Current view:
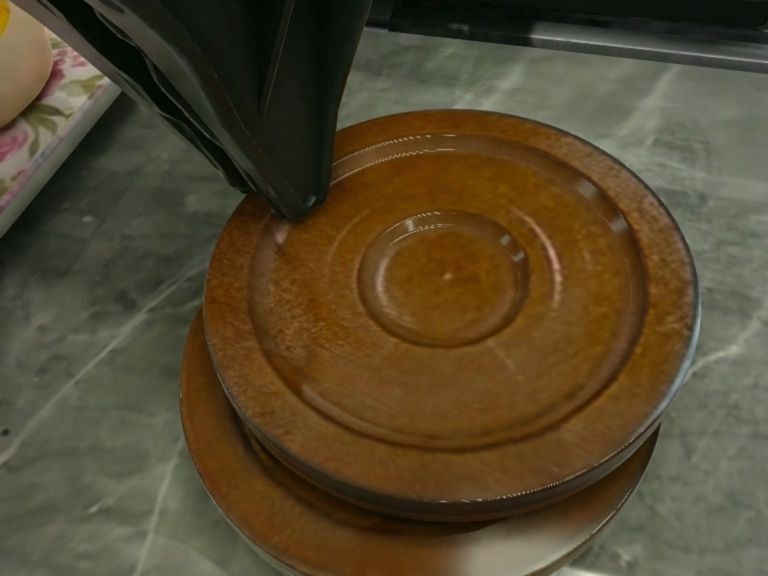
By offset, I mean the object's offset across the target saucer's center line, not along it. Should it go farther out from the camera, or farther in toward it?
Farther in toward the camera, 12.8 mm.
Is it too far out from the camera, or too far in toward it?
Too far out from the camera, 12.8 mm.
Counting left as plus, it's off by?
-7.2 mm
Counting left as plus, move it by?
7.2 mm
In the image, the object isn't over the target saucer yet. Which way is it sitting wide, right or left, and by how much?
Right, 7.2 mm
